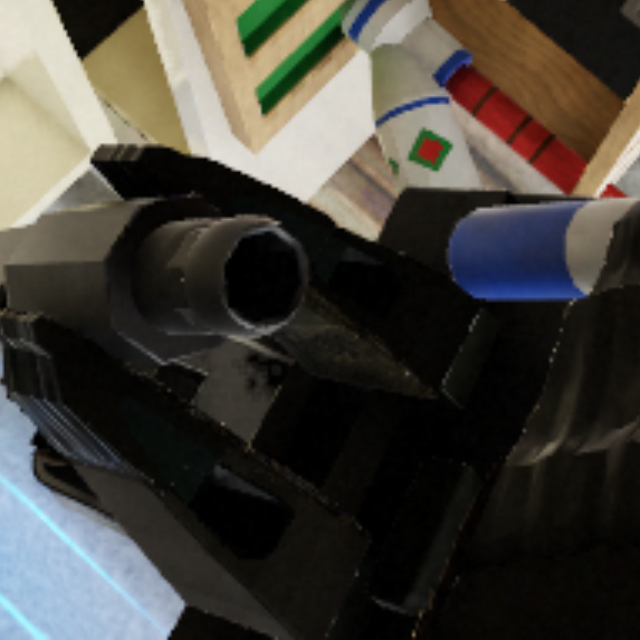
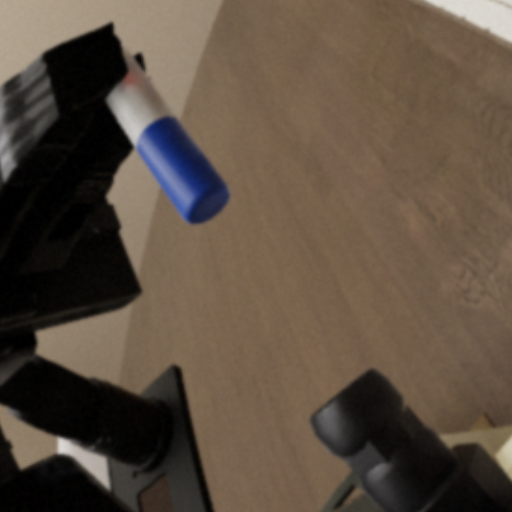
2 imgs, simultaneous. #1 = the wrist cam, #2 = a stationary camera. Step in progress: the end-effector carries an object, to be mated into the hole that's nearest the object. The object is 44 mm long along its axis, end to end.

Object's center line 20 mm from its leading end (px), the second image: [150, 124]
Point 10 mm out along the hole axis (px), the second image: [298, 341]
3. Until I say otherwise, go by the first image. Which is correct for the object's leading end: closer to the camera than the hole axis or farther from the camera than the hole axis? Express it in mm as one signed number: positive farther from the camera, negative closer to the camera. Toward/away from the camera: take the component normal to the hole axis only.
2.0
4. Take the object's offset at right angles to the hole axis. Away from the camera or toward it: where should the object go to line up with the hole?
Toward it
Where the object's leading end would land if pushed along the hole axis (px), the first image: [280, 260]
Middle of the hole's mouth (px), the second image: [340, 393]
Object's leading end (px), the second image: [210, 208]
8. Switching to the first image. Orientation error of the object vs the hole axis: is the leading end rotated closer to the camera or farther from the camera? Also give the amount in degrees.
1 deg farther
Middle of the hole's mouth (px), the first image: [265, 275]
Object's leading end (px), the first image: [477, 253]
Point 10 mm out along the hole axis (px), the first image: [315, 274]
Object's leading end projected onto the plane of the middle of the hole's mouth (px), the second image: [349, 386]
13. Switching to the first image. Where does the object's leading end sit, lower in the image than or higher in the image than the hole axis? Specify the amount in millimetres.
1.7 mm higher
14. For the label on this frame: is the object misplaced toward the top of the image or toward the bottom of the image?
Top
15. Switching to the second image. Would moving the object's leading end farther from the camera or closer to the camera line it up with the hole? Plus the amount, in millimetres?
2.0 mm farther
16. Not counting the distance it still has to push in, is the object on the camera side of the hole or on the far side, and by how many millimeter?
On the camera side, 2.0 mm.
